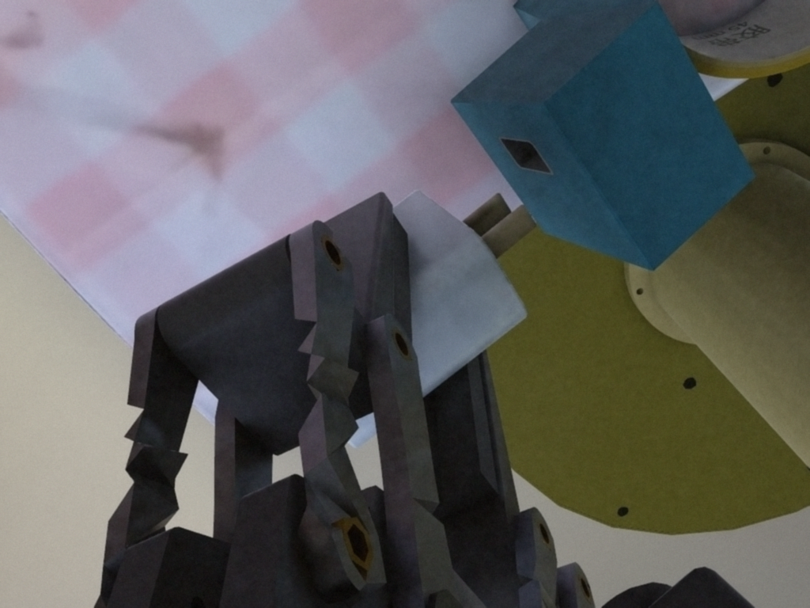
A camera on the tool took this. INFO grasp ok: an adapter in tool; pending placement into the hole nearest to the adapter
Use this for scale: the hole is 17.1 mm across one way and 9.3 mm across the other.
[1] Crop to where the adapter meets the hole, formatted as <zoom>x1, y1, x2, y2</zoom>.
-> <zoom>350, 90, 650, 390</zoom>
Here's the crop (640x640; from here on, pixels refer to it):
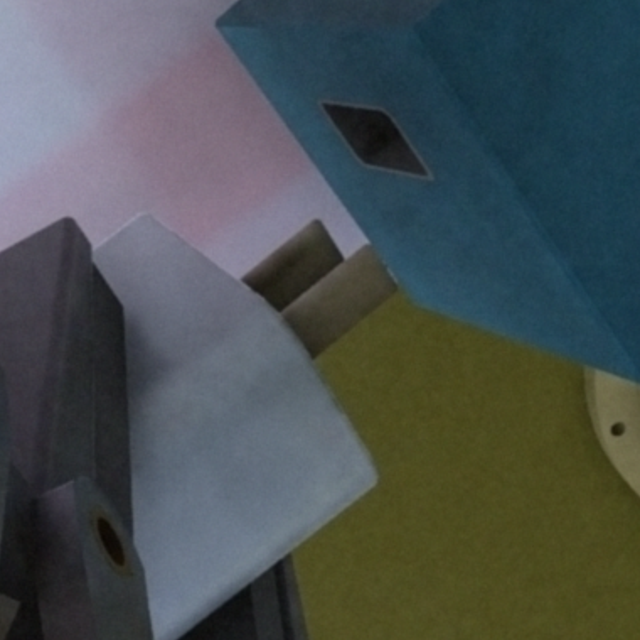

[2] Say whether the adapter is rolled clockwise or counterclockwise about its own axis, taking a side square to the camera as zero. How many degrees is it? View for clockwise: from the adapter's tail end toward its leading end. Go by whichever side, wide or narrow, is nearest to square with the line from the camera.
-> 27 degrees clockwise

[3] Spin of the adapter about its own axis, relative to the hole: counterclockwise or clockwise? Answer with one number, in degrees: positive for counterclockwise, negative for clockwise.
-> -5

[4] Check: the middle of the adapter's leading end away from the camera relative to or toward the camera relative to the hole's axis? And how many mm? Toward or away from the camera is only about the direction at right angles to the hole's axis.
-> 0.1 mm toward

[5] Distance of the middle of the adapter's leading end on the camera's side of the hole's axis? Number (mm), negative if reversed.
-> +0.1

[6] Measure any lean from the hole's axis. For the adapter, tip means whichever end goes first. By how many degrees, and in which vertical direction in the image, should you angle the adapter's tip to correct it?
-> 5° up

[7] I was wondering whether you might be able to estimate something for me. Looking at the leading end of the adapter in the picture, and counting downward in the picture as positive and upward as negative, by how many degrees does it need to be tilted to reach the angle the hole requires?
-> -5°

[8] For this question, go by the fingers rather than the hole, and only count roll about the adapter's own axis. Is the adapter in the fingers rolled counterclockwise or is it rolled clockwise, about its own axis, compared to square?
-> counterclockwise

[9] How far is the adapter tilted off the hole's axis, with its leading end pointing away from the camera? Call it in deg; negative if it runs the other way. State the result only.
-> -2
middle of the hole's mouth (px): [373, 138]
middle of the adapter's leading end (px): [359, 251]
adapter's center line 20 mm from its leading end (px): [219, 357]
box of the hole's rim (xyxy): [319, 102, 430, 177]
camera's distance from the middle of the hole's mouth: 20.0 cm
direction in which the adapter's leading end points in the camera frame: [0.80, -0.60, 0.04]
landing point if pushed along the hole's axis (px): [422, 193]
